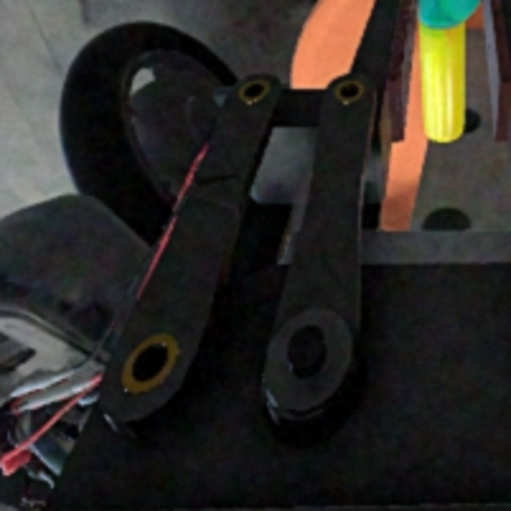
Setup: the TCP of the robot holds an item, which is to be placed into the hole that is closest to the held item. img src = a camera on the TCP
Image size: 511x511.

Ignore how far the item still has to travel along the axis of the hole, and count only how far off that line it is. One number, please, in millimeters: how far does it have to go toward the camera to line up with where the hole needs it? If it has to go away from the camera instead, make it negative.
+12.6 mm

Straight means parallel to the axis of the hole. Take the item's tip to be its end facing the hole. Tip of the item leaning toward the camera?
Yes

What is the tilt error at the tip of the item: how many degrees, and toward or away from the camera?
4.3° toward the camera
